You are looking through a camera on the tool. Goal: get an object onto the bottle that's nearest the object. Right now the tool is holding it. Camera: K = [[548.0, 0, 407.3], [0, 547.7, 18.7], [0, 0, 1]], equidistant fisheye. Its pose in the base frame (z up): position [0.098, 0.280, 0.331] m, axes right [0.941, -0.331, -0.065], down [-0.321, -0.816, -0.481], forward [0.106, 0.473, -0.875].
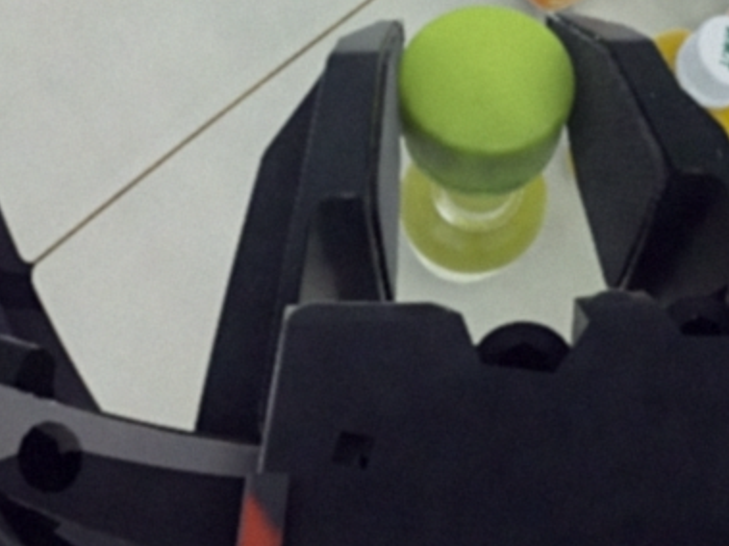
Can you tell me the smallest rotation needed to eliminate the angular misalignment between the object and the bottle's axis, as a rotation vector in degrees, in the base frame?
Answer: [10, -4, 0]
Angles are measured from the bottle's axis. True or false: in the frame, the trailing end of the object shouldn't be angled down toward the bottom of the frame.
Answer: False
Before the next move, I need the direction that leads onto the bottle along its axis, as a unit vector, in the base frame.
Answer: [0.00, 0.00, -1.00]
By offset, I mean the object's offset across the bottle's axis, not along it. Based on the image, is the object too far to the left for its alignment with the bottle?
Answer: Yes
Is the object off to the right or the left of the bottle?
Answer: It's off to the left.
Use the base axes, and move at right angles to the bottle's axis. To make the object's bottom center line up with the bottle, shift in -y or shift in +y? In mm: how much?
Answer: 4.0 mm +y
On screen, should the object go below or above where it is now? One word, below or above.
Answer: above
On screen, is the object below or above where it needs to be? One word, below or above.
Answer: below
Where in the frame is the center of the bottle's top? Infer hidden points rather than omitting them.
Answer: [480, 175]
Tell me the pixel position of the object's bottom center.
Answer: [480, 125]
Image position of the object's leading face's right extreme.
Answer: [558, 121]
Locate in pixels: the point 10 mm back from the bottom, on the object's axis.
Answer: [484, 97]
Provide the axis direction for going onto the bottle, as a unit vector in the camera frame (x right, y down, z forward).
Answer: [0.07, 0.48, 0.87]
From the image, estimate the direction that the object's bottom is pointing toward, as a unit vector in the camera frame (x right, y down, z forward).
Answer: [0.06, 0.63, 0.77]
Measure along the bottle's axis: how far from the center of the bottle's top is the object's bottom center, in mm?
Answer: Can't tell exactly when looking along the axis: roughly 57 to 75 mm. A side view would help.
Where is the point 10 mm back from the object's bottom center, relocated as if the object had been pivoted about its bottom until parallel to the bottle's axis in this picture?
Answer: [484, 107]
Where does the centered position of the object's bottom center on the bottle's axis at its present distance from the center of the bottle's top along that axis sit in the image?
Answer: [502, 95]
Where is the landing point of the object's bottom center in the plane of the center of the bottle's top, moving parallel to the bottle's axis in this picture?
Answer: [467, 194]
